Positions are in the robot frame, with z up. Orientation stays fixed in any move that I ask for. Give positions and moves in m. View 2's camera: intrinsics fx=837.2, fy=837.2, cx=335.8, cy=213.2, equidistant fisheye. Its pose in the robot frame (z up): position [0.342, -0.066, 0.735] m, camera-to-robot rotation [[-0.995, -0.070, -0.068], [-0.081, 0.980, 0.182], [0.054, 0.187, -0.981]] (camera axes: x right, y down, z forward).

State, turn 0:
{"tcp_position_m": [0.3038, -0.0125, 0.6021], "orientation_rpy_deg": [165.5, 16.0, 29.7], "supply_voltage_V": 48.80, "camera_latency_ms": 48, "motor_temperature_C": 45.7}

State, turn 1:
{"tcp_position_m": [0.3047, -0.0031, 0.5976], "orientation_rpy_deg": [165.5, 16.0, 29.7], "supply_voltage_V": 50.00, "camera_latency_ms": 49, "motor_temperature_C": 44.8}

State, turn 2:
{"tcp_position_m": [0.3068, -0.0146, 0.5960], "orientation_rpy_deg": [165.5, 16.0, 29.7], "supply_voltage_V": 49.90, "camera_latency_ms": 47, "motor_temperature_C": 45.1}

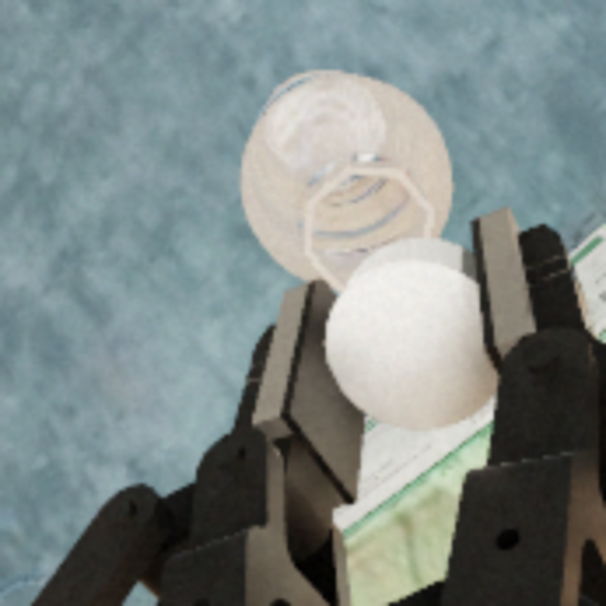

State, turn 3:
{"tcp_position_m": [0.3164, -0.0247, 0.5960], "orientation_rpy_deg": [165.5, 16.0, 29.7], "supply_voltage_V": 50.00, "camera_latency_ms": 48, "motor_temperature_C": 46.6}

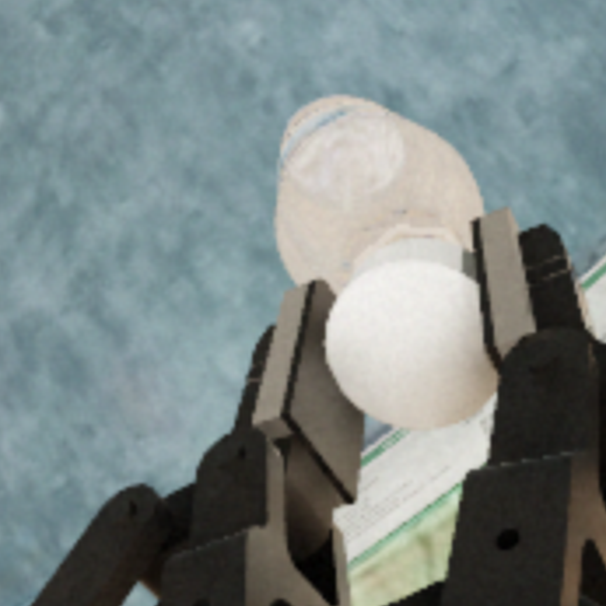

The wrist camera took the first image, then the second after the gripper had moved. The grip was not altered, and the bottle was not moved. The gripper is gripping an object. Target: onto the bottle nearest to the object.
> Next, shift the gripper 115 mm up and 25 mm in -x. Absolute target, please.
[0.2914, -0.0247, 0.7110]
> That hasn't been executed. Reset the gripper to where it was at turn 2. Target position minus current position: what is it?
[-0.0096, 0.0101, 0.0000]
